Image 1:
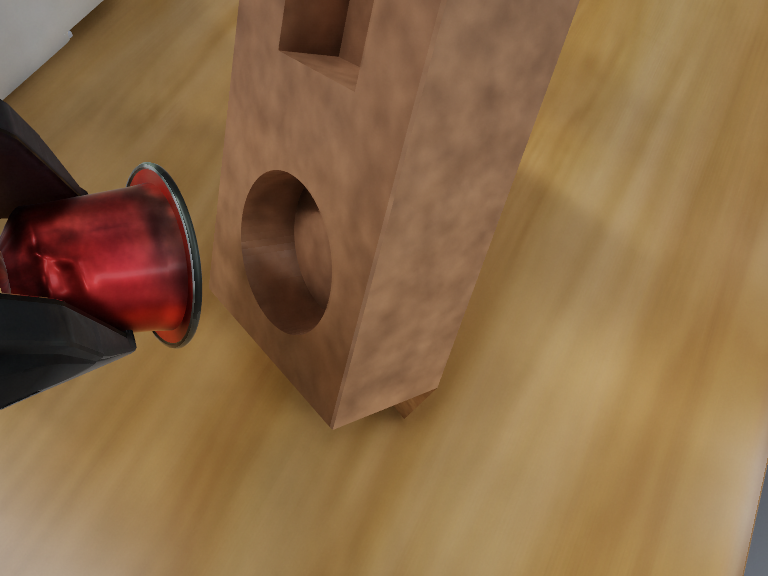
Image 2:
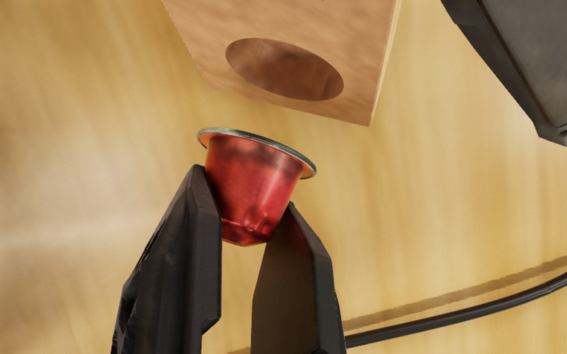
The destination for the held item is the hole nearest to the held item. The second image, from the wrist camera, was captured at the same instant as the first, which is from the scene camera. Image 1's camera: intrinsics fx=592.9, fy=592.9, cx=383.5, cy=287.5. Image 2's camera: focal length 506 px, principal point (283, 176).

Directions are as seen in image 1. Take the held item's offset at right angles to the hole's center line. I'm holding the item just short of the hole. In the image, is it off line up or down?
up
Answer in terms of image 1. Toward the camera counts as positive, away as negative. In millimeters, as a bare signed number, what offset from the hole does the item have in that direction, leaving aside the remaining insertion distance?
2.7
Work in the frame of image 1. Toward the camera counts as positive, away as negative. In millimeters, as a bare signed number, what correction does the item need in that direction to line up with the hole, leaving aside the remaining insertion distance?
-2.7
